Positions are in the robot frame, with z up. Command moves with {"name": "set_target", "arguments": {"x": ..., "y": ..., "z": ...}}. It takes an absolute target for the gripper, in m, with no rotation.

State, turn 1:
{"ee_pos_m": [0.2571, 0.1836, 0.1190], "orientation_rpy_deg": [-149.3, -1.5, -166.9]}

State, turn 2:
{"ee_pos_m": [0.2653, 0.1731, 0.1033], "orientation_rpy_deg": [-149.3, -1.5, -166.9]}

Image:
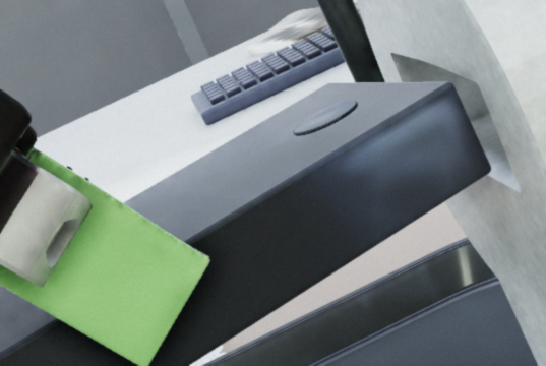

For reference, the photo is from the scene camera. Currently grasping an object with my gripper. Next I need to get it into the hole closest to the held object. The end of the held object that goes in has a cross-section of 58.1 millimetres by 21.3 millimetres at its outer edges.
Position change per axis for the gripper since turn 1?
[0.0082, -0.0105, -0.0157]
